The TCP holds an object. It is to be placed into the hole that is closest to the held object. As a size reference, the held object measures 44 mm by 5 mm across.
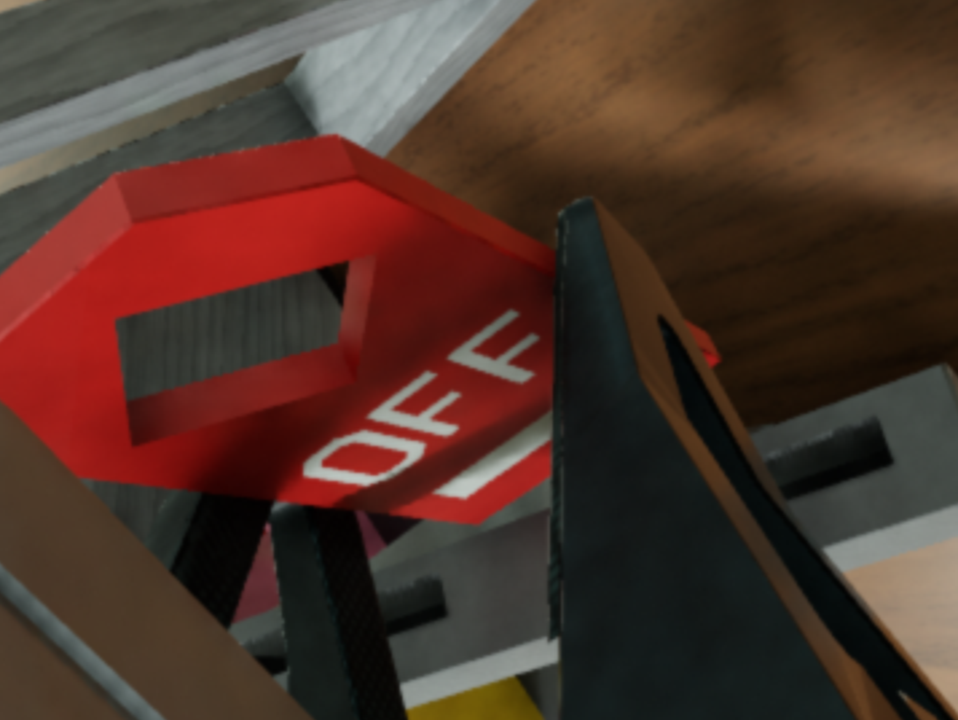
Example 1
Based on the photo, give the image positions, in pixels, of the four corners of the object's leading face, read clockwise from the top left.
x=463, y=496, x=705, y=330, x=722, y=359, x=477, y=526
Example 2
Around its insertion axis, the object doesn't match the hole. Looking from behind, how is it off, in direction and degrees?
Counter-clockwise by 13°
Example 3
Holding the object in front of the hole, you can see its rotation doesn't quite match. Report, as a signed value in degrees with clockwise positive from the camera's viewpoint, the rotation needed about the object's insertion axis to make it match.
+13 degrees
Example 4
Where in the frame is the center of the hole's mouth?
x=722, y=496
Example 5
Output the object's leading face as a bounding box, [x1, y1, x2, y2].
[463, 330, 722, 526]
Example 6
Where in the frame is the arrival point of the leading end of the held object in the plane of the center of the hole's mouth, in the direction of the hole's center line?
x=595, y=434
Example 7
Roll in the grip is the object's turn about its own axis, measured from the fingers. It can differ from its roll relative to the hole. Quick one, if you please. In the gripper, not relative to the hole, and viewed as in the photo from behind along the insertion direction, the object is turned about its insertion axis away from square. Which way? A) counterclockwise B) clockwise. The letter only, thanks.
A
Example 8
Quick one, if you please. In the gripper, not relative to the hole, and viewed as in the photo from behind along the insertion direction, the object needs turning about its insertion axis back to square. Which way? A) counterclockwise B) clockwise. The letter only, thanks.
B
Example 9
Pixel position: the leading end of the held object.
x=587, y=431
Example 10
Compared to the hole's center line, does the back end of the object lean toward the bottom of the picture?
yes
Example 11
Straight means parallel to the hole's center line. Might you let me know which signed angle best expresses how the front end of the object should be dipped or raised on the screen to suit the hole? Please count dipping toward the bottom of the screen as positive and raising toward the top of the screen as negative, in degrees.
+3°
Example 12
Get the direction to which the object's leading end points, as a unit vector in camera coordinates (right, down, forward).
[0.47, 0.19, 0.86]
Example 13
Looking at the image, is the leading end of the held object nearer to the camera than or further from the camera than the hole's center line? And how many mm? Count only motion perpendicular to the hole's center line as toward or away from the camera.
21 mm further
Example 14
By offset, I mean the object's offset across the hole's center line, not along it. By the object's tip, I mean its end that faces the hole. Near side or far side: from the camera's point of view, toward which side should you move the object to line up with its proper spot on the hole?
Near side
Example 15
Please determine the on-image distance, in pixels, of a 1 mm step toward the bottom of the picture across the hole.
7.4
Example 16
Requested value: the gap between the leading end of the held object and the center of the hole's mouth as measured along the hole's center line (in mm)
3
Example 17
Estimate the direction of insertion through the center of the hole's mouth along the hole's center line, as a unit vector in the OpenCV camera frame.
[0.46, 0.24, 0.85]
